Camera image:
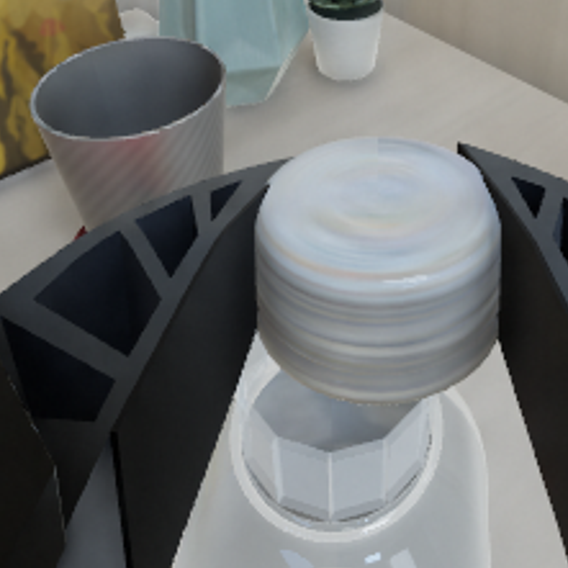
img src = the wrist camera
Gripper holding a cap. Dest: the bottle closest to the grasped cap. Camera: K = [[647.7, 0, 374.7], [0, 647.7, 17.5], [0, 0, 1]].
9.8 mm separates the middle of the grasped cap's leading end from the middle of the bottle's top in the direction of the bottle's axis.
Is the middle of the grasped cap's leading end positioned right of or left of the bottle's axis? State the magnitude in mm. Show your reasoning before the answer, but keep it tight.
Lower end at (378, 298), bottle at (336, 351)
Gap along the axis ≈ 9.8 mm
Pushed straight on, it lands at (378, 336)
Its miss has a component of 41.9 px right
Scale that way ≈ 5.78 px/mm
Offset = 41.9 / 5.78 = 7.2 mm
=> 7.2 mm right
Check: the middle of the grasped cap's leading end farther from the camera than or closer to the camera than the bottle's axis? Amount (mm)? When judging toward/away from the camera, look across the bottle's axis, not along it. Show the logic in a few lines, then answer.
Lower end at (378, 298), bottle at (336, 351)
Gap along the axis ≈ 9.8 mm
Pushed straight on, it lands at (378, 336)
Its miss has a component of 14.4 px farther from the camera
Scale that way ≈ 5.29 px/mm
Offset = 14.4 / 5.29 = 2.7 mm
=> 2.7 mm farther
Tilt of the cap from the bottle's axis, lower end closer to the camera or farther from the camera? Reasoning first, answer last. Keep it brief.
If it were straight, the cap would be seen about 38° from end-on
It's seen about 47° from end-on
Its rear end leans 47 - 38 = 9° farther from the camera, so its lower end points closer to the camera
=> closer
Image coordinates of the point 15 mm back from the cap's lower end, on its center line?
(378, 224)
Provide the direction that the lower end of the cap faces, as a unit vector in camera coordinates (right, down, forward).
[0.01, 0.94, 0.33]
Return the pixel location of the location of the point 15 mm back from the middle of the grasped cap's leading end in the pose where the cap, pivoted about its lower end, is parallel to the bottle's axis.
(380, 234)
